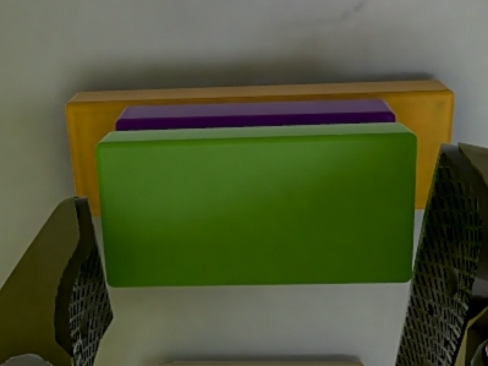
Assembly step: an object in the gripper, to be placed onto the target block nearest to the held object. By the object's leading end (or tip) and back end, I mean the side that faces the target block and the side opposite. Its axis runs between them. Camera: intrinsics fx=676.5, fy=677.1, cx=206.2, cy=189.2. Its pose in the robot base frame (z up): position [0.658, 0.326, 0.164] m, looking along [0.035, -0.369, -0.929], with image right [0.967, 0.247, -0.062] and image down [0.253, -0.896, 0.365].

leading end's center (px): (254, 196)
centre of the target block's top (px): (254, 181)
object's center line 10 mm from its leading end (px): (255, 210)
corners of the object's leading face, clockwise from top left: (106, 130), (403, 120), (398, 260), (117, 265)
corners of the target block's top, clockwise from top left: (112, 118), (398, 111), (390, 241), (124, 245)
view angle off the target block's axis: 21 degrees
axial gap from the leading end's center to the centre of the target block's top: 8.2 mm
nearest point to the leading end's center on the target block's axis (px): (254, 195)
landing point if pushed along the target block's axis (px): (254, 182)
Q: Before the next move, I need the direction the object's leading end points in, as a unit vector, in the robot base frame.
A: [0.02, -0.11, -0.99]
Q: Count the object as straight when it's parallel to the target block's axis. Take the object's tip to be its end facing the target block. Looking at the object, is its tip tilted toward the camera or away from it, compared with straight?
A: away
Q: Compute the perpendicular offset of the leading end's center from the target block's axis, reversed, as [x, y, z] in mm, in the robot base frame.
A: [-0.1, 0.2, 0.0]
